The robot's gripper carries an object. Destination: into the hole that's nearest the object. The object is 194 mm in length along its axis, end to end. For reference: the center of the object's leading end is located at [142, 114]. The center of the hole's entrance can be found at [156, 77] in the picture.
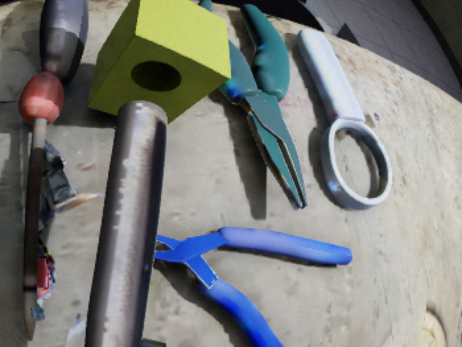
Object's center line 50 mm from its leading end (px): [127, 248]
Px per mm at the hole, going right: 2.5
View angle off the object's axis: 55°
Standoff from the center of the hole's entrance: 18.9 mm
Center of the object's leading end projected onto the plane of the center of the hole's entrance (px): [146, 76]

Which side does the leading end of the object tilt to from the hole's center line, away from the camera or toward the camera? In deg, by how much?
Away, 3°

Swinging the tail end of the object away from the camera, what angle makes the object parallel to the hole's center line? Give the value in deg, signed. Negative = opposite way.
3
